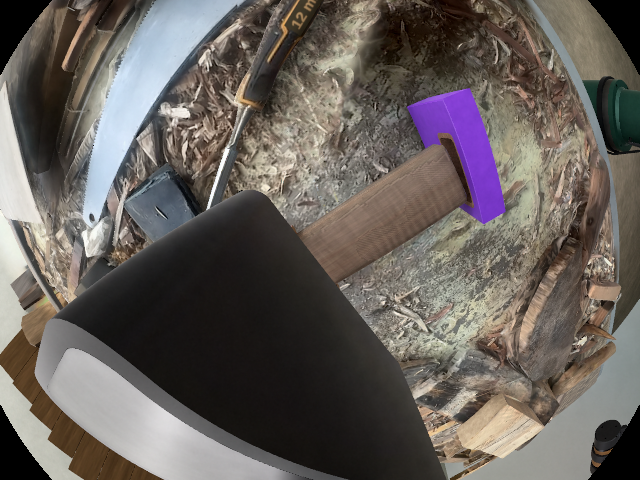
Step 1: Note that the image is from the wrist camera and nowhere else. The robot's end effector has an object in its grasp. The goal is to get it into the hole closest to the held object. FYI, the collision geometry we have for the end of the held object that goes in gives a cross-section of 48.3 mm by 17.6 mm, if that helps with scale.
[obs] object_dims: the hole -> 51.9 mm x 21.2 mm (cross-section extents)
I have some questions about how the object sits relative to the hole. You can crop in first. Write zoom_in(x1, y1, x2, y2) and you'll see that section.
zoom_in(240, 40, 490, 290)
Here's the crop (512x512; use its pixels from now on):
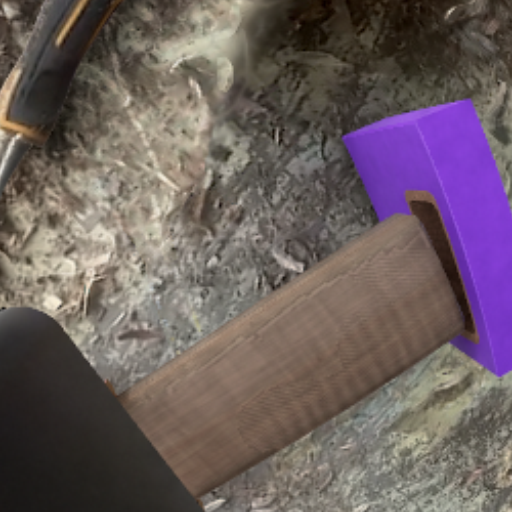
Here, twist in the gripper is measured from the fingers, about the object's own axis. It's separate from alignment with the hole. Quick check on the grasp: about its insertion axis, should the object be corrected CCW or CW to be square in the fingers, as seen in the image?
CCW
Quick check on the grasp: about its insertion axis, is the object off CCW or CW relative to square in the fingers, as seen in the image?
CW
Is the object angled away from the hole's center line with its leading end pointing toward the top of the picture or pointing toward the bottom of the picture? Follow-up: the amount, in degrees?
Up, 6°
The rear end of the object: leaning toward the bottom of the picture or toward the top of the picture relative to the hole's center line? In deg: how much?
Down, 6°
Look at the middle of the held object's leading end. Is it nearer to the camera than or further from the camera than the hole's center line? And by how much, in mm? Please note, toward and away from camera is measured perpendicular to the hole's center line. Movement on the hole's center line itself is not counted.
Nearer, 2.1 mm
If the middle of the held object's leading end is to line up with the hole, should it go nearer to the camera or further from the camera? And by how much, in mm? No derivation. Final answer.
Further, 2.1 mm
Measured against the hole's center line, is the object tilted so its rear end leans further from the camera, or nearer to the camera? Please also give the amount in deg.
0°
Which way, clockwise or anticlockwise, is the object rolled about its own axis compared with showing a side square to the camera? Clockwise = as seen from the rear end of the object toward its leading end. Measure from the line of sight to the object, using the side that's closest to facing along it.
Clockwise
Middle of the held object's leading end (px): (435, 269)
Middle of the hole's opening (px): (444, 267)
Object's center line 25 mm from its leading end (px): (381, 305)
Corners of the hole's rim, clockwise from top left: (407, 199), (434, 202), (477, 337), (449, 321)
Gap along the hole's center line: 4.4 mm
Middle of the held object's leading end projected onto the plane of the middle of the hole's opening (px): (445, 264)
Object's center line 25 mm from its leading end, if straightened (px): (378, 298)
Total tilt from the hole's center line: 6°
